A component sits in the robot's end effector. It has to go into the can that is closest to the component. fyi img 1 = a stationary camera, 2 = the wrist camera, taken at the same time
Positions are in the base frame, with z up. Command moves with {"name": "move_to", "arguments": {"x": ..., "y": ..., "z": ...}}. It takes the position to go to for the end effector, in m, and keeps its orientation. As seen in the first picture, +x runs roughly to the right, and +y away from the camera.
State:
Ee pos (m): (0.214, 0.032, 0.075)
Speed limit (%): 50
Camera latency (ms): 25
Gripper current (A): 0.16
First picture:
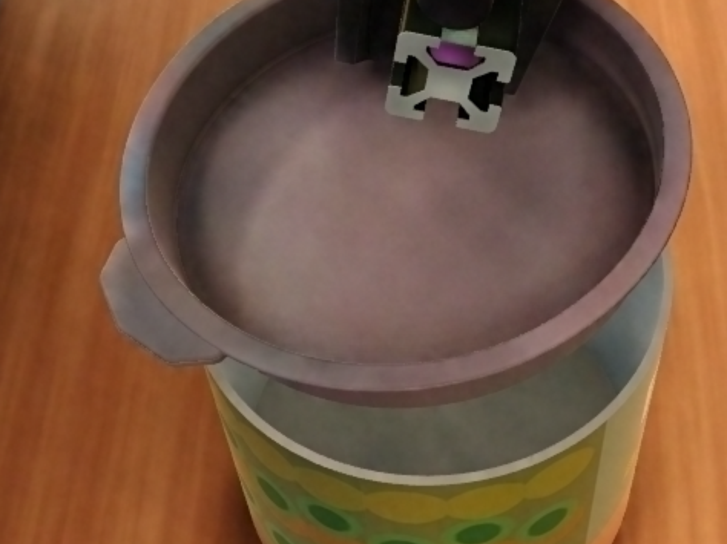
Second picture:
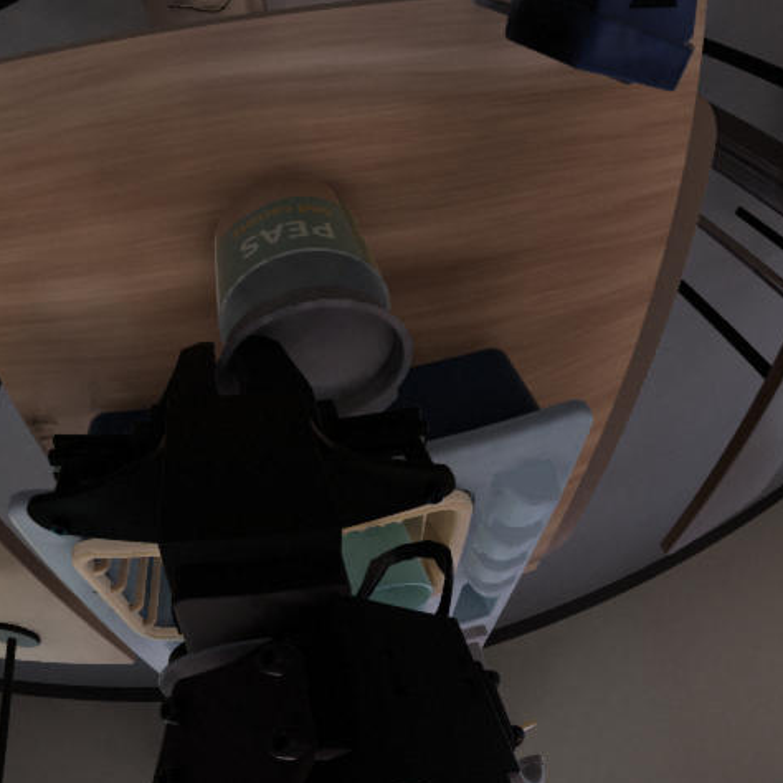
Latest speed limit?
50%

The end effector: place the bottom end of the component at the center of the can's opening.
{"name": "move_to", "arguments": {"x": 0.216, "y": 0.031, "z": 0.061}}
